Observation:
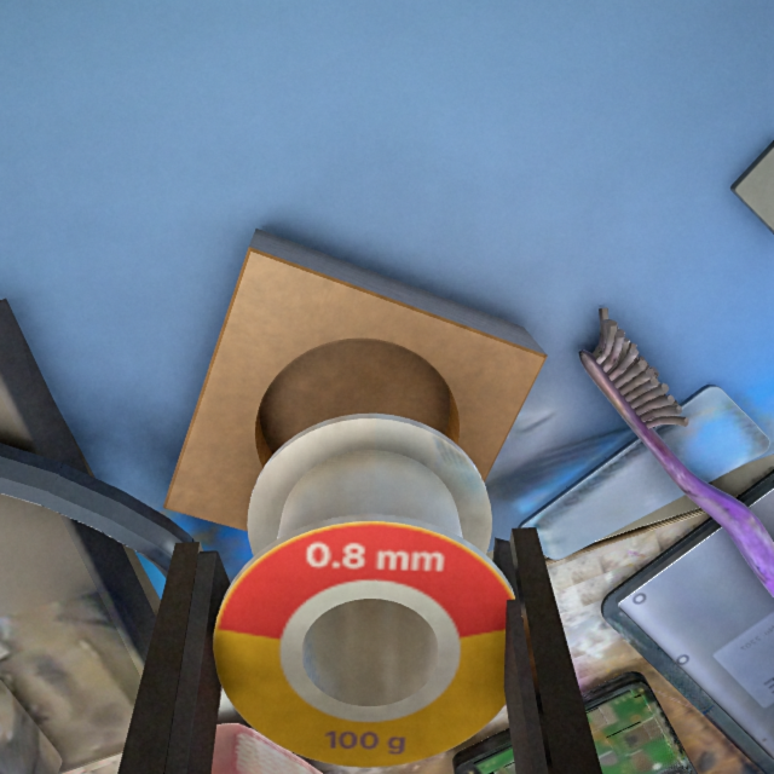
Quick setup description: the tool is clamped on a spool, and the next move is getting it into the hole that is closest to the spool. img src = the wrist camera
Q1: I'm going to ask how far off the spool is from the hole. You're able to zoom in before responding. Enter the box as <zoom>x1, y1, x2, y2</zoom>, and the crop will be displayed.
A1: <zoom>190, 270, 670, 750</zoom>
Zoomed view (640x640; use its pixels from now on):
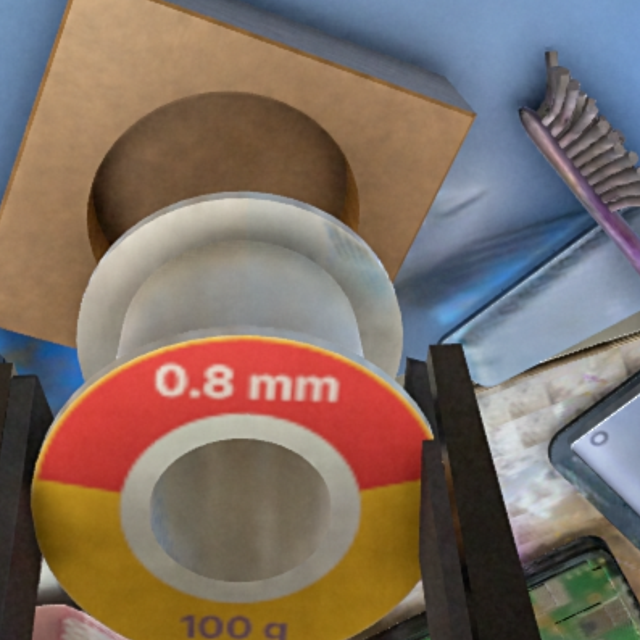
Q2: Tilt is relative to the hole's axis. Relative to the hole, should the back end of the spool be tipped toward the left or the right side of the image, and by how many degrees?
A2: Toward the right side, 4 degrees
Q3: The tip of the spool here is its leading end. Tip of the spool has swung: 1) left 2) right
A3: 2
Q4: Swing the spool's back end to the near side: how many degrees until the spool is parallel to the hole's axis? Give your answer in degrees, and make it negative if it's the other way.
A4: 0
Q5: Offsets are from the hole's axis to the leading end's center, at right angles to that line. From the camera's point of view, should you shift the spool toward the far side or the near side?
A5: The near side
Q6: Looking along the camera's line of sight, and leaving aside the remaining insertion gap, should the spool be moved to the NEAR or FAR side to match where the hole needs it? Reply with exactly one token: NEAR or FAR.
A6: NEAR
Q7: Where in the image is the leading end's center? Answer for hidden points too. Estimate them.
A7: [240, 337]
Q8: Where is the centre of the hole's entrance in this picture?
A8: [224, 220]
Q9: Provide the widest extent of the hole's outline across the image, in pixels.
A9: 273
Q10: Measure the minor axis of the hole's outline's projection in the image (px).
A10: 244
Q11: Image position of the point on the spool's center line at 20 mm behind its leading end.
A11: [240, 418]
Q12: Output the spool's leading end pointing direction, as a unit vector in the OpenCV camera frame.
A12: [-0.02, -0.38, 0.92]
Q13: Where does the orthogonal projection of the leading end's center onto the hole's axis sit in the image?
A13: [236, 318]
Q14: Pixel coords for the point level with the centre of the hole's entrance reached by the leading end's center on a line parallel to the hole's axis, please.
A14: [227, 237]
